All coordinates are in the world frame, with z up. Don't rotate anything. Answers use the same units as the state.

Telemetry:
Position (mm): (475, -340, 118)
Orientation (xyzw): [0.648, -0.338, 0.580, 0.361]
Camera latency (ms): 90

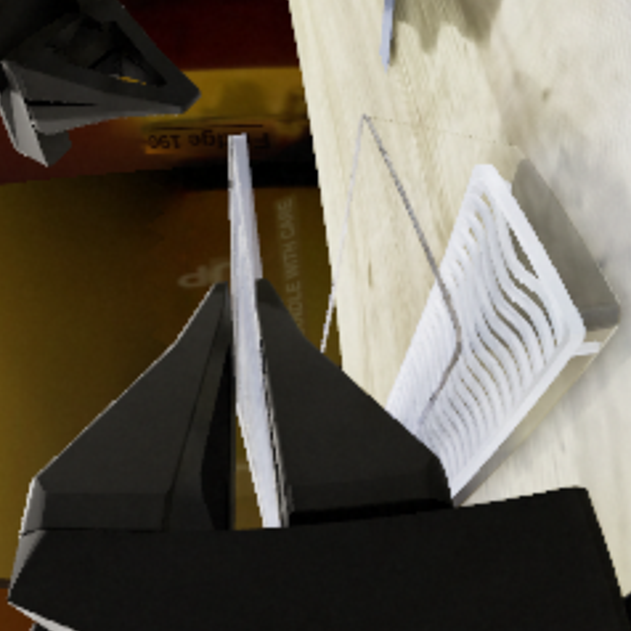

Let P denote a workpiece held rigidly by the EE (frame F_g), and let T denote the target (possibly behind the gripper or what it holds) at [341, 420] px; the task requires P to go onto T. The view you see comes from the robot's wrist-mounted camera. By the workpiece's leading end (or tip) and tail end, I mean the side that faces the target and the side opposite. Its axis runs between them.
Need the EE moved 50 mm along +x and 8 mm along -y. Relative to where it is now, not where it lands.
(50, -8, 0)
